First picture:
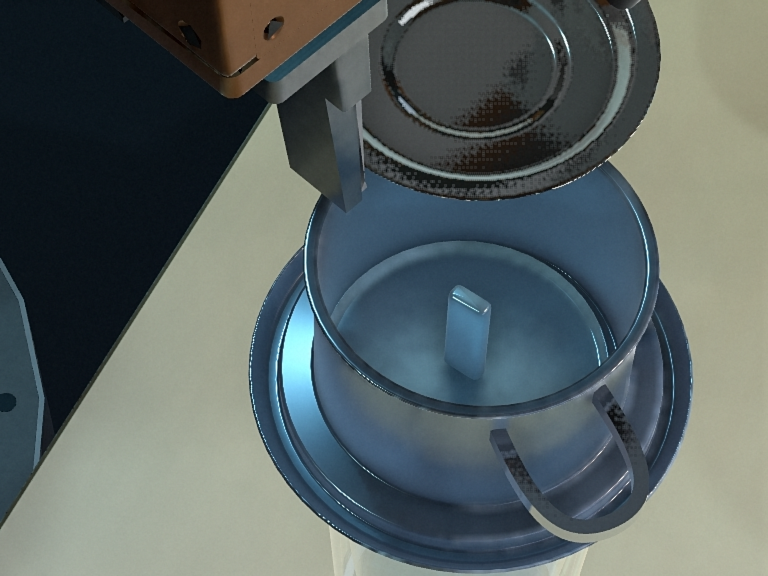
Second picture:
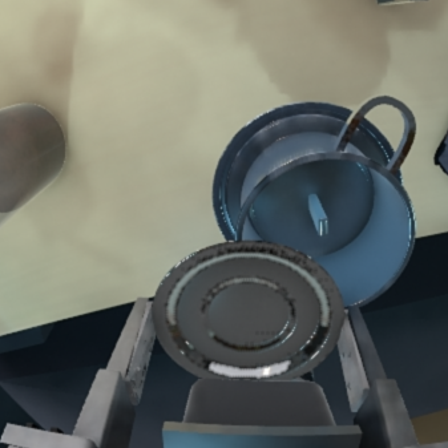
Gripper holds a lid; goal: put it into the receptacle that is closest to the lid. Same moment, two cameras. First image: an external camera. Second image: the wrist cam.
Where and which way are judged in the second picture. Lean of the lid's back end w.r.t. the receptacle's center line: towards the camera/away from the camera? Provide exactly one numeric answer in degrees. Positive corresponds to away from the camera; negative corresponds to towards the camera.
0
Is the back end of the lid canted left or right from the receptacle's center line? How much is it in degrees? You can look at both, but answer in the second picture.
0°
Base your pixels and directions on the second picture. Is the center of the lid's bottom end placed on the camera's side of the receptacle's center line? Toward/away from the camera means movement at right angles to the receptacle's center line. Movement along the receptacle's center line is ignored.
no
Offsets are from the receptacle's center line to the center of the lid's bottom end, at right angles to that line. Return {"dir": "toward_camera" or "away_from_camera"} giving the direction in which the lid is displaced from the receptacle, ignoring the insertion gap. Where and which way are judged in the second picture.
{"dir": "away_from_camera"}
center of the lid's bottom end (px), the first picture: (474, 66)
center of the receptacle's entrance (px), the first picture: (481, 258)
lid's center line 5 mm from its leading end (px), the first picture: (476, 51)
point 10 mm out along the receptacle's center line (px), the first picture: (484, 232)
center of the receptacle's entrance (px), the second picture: (328, 243)
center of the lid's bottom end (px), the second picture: (248, 314)
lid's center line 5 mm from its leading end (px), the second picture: (248, 323)
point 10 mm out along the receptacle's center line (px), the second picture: (334, 257)
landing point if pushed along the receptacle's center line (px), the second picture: (248, 303)
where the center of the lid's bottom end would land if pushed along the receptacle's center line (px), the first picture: (473, 86)
